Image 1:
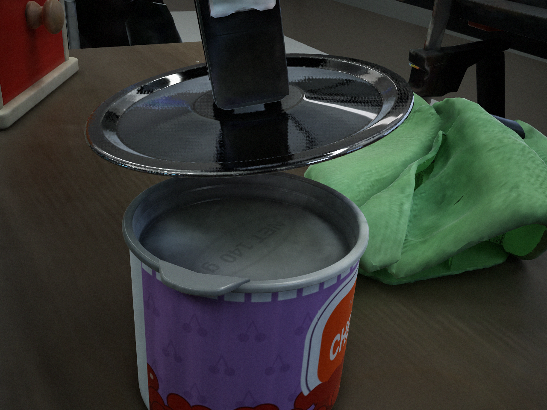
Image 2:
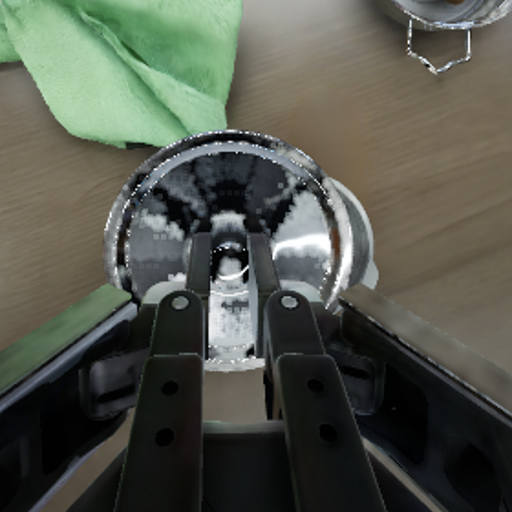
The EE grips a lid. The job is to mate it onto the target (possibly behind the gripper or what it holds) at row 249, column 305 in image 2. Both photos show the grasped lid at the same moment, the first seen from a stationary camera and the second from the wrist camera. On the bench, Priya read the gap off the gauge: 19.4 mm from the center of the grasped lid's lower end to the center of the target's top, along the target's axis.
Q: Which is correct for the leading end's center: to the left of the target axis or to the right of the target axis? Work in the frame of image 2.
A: left
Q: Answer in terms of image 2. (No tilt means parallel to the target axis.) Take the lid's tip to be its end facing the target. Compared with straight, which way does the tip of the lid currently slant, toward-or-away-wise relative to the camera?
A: Toward the camera
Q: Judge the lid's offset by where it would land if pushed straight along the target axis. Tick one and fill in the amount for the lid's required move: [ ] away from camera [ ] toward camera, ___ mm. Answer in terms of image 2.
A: Away from camera, 16.6 mm
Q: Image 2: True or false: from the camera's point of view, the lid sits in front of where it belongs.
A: True
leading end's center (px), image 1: (249, 107)
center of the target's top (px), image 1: (243, 217)
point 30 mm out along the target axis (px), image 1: (248, 110)
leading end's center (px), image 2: (229, 251)
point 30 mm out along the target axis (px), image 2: (322, 276)
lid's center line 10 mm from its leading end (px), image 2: (229, 264)
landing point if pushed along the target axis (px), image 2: (229, 236)
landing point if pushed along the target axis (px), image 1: (246, 165)
